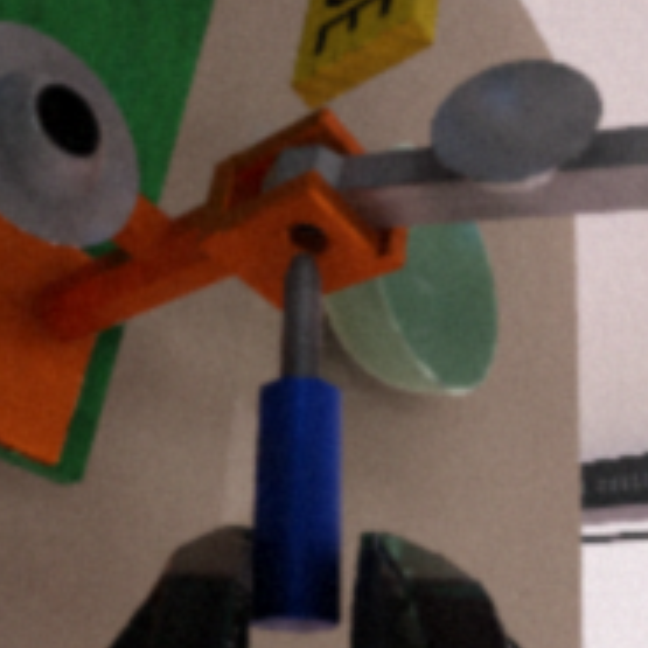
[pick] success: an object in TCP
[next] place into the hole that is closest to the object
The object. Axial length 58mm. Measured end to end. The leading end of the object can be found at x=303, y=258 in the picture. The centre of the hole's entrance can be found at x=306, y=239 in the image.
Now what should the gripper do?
Swing the object's back end 8° left, pivoting on its leading end. Shift the object 2 mm farther from the camera. Then push it straight in.
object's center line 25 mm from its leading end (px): x=299, y=398
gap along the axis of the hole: 5 mm
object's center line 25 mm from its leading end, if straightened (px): x=277, y=395
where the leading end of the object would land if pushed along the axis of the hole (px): x=308, y=232
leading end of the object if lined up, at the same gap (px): x=301, y=265
